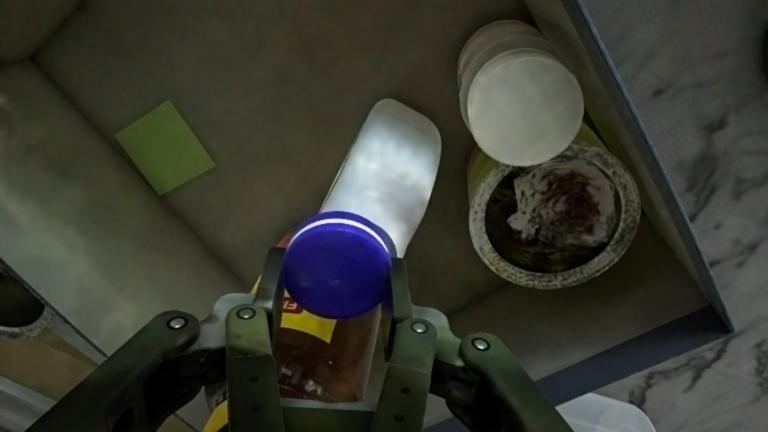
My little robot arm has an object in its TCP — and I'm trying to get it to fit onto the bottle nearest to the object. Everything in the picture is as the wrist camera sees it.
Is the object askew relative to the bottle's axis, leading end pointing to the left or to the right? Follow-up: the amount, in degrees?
left, 7°
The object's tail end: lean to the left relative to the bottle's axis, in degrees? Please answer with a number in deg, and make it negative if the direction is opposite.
-7
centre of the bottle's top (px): (356, 255)
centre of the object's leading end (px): (339, 256)
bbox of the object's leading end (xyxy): [287, 210, 390, 297]
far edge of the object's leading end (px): (326, 296)
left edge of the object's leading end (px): (289, 242)
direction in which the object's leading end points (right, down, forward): [-0.01, -0.46, 0.89]
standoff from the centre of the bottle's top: 4 mm
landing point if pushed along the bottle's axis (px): (341, 250)
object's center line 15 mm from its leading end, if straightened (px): (331, 277)
